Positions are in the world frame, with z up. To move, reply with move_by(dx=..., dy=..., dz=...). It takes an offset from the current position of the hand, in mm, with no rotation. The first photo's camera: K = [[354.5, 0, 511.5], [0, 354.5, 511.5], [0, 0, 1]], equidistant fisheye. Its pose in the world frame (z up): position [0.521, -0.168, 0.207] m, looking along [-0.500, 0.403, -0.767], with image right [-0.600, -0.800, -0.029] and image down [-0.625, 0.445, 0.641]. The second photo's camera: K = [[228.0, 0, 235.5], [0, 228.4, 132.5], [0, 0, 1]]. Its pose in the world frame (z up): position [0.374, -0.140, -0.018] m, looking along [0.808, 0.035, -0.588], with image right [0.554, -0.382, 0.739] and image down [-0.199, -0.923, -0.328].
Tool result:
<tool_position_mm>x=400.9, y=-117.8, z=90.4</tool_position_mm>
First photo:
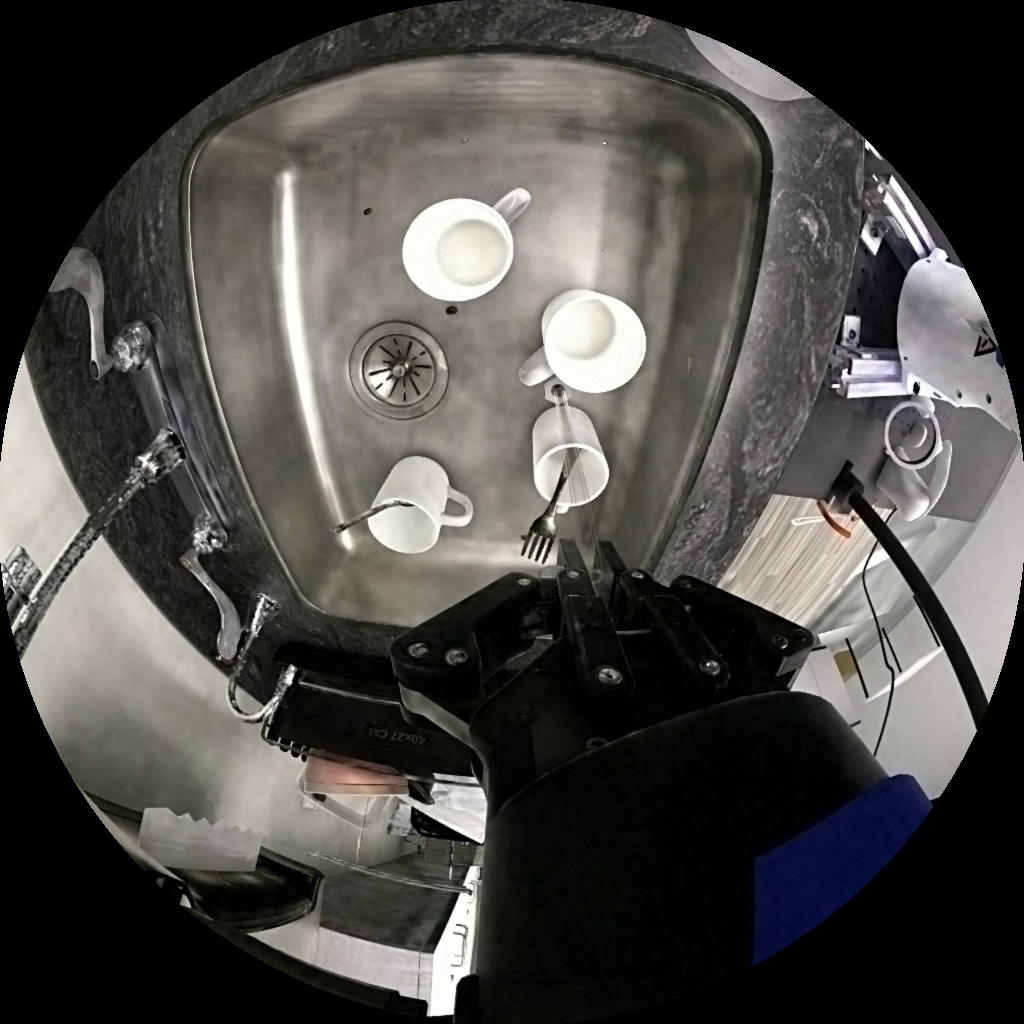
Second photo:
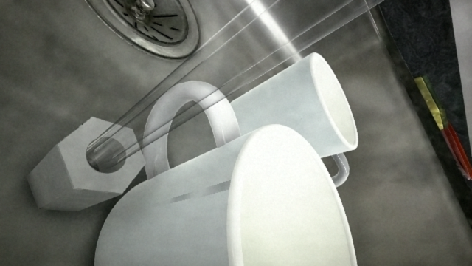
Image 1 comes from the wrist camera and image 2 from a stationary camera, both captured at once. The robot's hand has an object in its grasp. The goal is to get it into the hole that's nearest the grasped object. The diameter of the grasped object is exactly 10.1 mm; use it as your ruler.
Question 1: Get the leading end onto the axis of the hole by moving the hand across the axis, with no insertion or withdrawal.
move_by(dx=1.9, dy=-0.2, dz=0.0)
